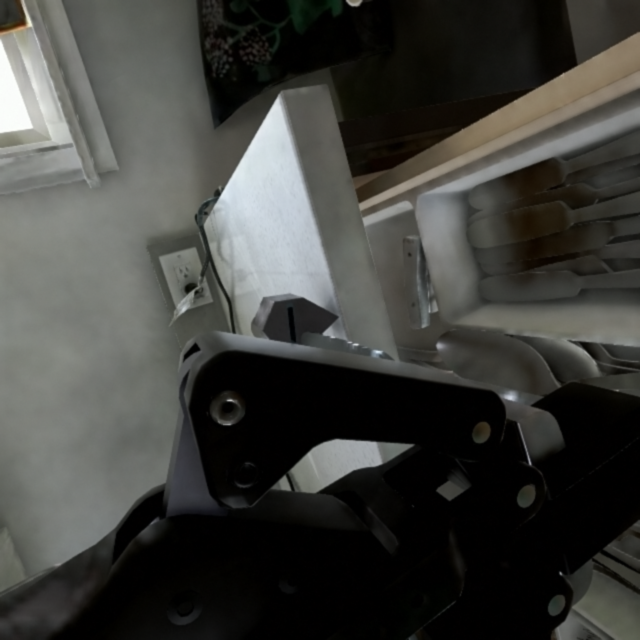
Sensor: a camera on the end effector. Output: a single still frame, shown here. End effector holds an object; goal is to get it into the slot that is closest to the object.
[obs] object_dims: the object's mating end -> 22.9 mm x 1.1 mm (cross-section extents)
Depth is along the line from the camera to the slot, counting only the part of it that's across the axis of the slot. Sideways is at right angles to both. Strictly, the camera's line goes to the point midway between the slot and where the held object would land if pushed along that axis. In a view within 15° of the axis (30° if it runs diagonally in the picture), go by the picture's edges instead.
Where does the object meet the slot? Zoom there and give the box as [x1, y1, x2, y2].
[240, 290, 360, 410]
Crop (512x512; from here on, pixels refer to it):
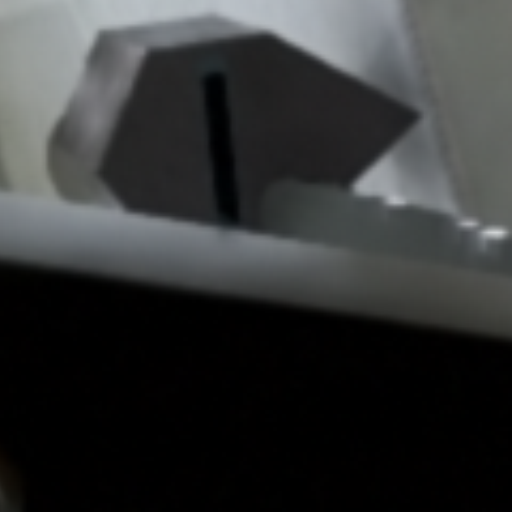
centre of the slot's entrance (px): [221, 151]
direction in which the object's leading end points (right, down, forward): [-0.46, -0.09, 0.88]
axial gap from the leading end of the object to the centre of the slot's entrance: 15.5 mm
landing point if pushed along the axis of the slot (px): [234, 212]
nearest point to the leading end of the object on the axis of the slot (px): [253, 167]

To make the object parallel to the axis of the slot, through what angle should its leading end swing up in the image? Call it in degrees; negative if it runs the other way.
5

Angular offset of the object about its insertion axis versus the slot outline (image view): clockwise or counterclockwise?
counterclockwise

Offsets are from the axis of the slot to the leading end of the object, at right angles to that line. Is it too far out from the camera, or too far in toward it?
Too far out from the camera, 7.3 mm.

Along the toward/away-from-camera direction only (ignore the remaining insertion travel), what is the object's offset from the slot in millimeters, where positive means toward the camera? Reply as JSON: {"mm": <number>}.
{"mm": -7.3}
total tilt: 6°
